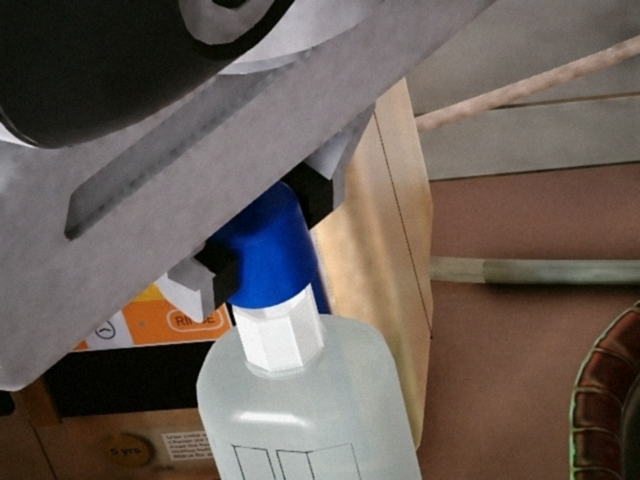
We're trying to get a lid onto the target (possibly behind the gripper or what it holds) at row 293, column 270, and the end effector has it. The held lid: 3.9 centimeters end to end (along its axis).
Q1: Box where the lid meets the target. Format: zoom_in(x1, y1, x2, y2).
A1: zoom_in(170, 190, 330, 350)
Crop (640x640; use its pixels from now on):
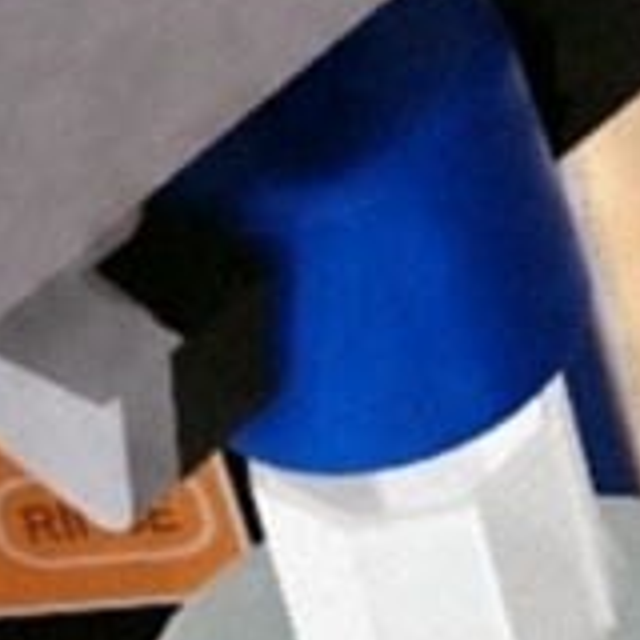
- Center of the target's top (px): (403, 412)
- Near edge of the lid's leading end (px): (430, 465)
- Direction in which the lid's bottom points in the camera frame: [0.26, 0.75, 0.61]
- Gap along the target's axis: 3 mm
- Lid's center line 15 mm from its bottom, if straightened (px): (349, 179)
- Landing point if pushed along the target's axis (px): (404, 373)
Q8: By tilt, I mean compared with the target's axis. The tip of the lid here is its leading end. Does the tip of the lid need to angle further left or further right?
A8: Further left
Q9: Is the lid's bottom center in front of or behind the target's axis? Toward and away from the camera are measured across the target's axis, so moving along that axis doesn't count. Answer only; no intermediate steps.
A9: Behind
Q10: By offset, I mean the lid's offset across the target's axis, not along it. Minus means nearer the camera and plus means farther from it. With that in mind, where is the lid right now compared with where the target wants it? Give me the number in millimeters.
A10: +4 mm
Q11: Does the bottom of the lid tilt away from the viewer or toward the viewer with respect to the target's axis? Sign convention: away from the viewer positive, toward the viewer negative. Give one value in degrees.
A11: -2
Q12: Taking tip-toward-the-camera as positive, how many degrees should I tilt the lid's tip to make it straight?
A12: -2 degrees
